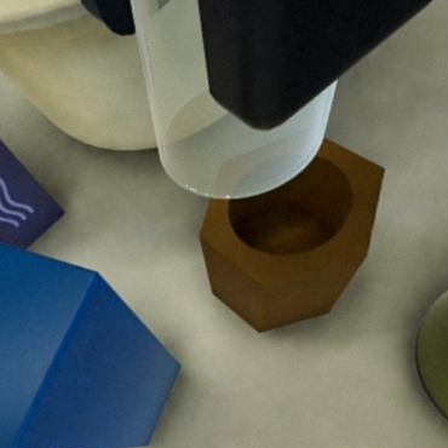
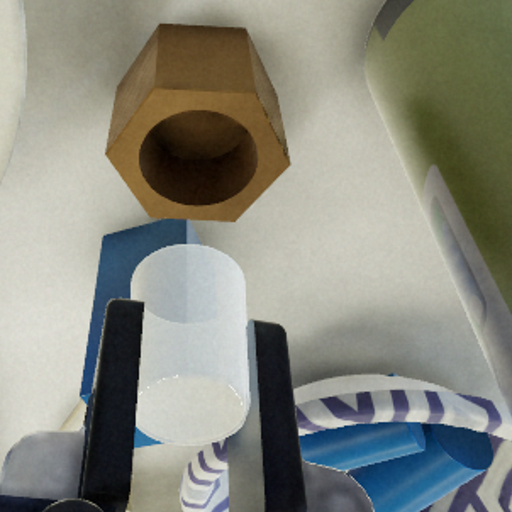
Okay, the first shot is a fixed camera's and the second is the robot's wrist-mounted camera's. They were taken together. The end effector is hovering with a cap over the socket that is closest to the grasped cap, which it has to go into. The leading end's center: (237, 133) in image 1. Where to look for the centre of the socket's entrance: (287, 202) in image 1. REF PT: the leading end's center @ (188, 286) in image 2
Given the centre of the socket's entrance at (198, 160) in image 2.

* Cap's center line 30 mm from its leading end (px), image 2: (188, 406)
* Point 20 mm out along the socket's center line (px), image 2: (198, 218)
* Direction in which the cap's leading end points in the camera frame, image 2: [0.02, -0.60, 0.80]
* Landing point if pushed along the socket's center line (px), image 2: (188, 207)
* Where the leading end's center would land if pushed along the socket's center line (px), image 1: (240, 242)
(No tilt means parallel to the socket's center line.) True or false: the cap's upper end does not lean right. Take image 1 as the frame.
false
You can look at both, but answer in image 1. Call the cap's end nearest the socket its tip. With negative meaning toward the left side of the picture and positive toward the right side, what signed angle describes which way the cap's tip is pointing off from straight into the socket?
-2.5°
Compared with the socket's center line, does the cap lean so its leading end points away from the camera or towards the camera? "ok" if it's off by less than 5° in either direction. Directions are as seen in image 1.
ok
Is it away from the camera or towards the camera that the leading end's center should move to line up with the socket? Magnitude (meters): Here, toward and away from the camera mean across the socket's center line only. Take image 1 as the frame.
Away, 0.0103 m
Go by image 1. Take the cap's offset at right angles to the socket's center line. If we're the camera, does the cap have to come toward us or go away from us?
away from us
